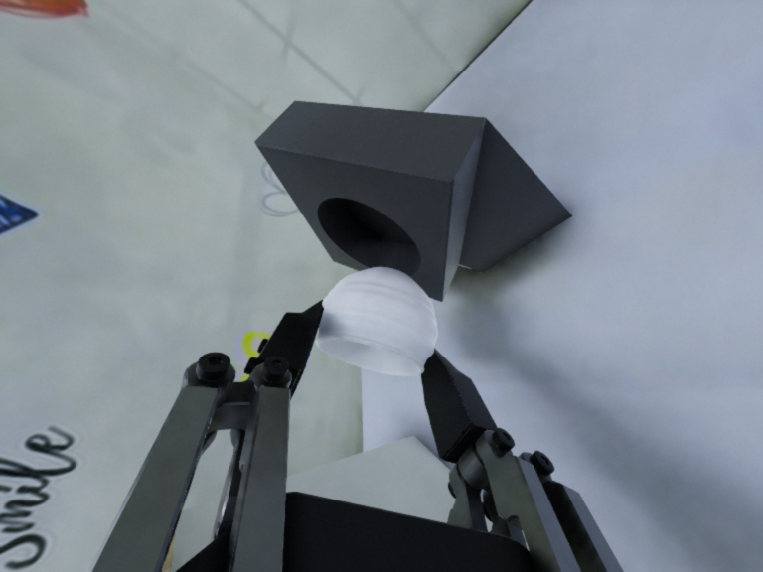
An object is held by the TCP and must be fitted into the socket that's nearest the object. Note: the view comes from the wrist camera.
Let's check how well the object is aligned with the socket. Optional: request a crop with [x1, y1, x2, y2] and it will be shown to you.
[260, 160, 590, 490]
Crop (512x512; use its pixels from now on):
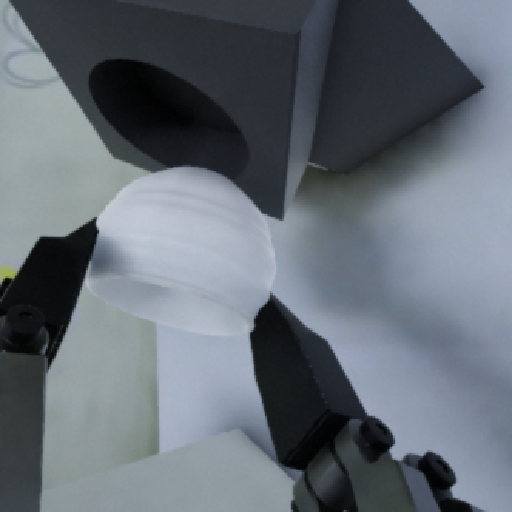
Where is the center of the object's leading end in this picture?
(200, 190)
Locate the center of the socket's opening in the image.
(167, 129)
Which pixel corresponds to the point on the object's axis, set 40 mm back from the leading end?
(172, 295)
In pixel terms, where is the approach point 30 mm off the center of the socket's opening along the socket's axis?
(126, 195)
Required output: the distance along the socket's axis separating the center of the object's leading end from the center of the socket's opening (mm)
14 mm
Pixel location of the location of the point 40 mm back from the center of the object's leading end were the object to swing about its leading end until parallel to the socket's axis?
(147, 288)
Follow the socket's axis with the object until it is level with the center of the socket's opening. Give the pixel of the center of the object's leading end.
(217, 159)
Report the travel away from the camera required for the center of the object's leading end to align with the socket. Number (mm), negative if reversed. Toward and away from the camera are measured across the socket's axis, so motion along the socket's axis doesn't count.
-1
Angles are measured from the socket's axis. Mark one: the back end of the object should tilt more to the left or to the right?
left
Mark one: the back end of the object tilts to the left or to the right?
right
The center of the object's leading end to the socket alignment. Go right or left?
Left
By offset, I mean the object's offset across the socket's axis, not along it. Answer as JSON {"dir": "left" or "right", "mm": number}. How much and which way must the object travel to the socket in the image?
{"dir": "left", "mm": 22}
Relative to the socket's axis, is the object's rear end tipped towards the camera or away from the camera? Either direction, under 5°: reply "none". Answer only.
Towards
